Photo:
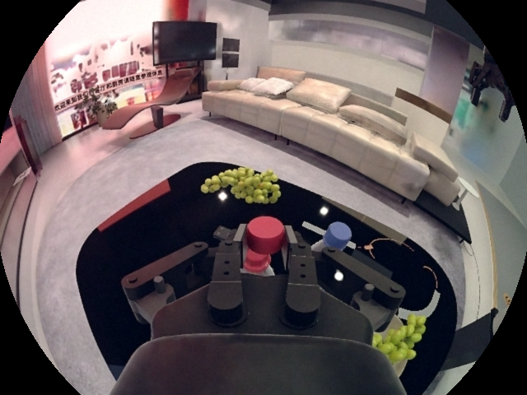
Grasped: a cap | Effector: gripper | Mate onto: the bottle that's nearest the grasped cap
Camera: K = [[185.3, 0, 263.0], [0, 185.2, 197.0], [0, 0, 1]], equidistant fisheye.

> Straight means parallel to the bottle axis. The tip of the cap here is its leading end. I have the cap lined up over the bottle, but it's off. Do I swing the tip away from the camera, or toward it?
Away from the camera.
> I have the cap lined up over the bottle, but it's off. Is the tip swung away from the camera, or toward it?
Toward the camera.
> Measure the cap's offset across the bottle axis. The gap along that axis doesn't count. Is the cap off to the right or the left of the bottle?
It's off to the right.
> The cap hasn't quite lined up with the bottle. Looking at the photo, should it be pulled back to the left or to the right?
It should be pulled back to the left.
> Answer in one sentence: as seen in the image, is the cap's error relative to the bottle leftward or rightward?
Its error is rightward.
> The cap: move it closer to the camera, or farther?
Farther
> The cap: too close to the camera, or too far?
Too close
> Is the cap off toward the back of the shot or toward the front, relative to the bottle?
Toward the front
